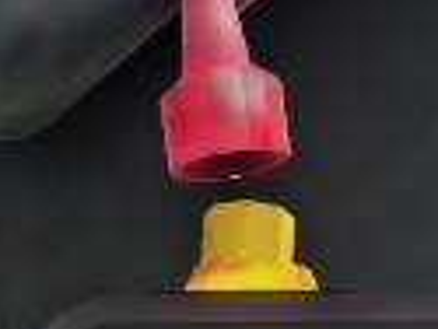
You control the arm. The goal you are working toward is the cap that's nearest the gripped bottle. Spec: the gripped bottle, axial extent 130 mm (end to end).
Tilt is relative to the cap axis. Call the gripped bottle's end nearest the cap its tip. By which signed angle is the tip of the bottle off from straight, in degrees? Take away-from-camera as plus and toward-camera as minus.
+11°
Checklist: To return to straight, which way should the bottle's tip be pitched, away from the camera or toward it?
The tip should be pitched 11° toward the camera.
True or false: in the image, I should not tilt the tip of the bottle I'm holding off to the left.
False
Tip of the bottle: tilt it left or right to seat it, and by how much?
Left by 10°
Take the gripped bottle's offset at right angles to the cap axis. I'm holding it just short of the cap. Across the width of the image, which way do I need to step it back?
To the left.
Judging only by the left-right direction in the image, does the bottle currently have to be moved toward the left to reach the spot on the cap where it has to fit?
Yes
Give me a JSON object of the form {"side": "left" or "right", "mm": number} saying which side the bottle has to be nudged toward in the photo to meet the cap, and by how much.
{"side": "left", "mm": 2.2}
